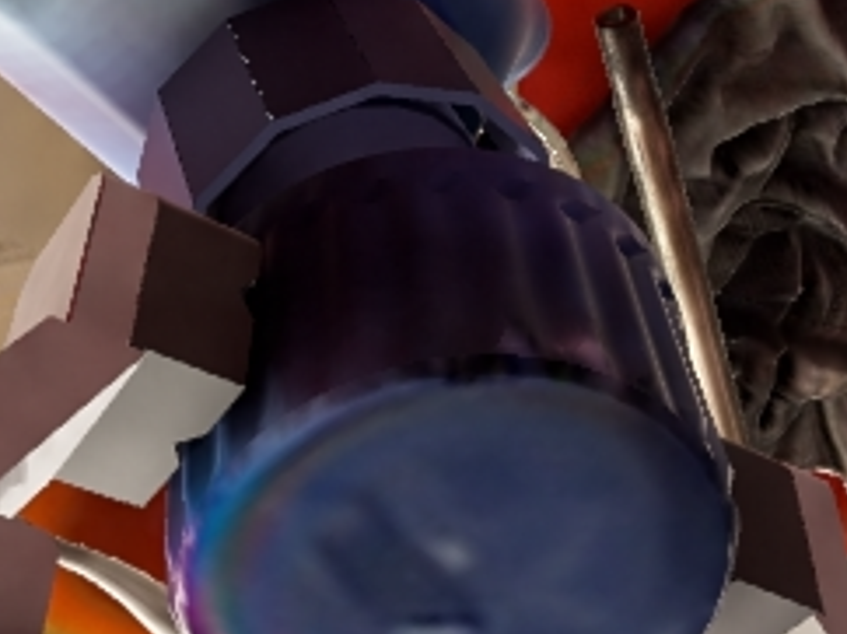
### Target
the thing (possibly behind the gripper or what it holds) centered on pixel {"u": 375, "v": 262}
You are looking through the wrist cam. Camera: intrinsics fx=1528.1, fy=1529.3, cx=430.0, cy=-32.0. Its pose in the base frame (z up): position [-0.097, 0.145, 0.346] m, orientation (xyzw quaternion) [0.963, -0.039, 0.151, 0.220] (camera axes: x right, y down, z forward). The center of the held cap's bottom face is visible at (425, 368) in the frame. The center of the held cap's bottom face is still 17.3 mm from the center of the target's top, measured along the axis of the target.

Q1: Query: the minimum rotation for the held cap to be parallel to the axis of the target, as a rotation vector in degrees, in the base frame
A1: [1, 11, 0]
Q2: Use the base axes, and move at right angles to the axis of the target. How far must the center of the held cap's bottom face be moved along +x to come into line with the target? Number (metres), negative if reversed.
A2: +0.0001
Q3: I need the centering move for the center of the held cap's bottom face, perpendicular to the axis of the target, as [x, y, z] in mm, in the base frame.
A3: [0.1, 0.0, 0.0]
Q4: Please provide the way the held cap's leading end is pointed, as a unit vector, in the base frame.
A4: [0.20, -0.01, -0.98]
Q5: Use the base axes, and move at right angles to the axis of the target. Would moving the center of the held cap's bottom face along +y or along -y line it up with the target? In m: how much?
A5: 0.0000 m
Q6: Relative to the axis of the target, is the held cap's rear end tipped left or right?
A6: Left
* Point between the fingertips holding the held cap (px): (445, 362)
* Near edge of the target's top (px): (300, 105)
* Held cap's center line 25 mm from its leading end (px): (460, 576)
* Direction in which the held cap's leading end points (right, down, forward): [-0.11, -0.42, 0.90]
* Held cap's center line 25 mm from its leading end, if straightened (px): (520, 568)
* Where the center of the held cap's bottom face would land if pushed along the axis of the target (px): (374, 262)
